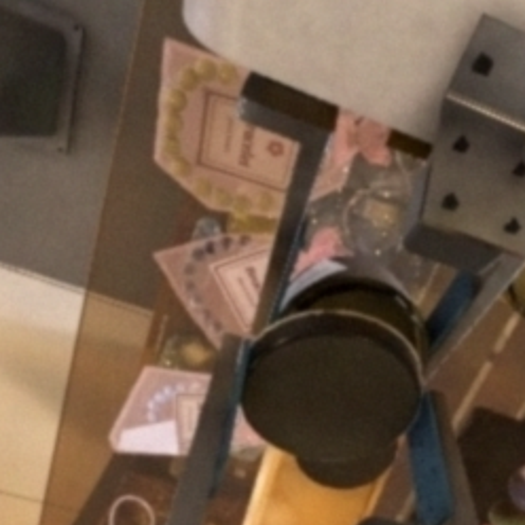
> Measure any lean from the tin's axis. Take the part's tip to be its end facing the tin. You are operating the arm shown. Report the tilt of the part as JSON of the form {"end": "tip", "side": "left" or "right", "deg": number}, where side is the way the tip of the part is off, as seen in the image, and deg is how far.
{"end": "tip", "side": "right", "deg": 6}

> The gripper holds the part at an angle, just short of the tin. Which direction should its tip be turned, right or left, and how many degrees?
Left, 6 degrees

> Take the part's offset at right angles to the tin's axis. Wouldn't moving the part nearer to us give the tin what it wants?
Yes

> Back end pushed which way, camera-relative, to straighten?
Toward the camera.

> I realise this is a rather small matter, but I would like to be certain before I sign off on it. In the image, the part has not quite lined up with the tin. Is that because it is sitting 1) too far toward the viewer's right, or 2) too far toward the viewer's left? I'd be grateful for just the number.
2

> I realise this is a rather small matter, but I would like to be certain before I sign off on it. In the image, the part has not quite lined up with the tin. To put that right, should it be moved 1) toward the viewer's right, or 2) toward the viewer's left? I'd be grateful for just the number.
1
